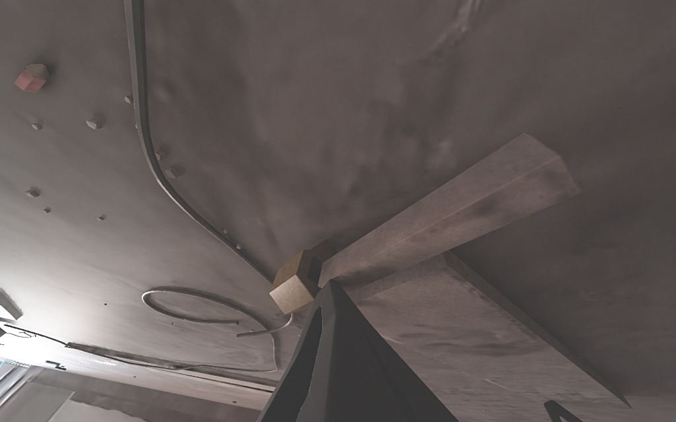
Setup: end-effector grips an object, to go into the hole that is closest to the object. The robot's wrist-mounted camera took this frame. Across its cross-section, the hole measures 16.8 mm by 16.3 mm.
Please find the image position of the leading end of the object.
[330, 279]

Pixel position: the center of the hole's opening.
[320, 271]

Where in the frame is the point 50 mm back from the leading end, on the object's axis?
[396, 244]

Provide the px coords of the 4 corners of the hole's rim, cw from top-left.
[312, 255], [332, 266], [328, 288], [306, 277]

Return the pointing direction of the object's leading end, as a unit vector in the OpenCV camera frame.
[-0.61, 0.52, 0.59]

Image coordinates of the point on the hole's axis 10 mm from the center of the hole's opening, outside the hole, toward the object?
[329, 266]

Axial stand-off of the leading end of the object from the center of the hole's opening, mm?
9.8 mm

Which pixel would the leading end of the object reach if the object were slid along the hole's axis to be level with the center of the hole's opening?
[321, 284]

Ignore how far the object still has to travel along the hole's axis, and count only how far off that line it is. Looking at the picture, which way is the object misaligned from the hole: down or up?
Down

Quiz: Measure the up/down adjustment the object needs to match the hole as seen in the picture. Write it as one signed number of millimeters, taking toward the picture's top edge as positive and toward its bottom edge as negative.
+7.3 mm

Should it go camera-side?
No.

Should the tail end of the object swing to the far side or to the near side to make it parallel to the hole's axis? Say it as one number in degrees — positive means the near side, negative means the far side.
-2

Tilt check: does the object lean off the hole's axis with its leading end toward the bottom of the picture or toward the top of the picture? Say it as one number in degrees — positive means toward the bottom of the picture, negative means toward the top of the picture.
-1

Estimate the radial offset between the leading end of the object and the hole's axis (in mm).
8.3 mm
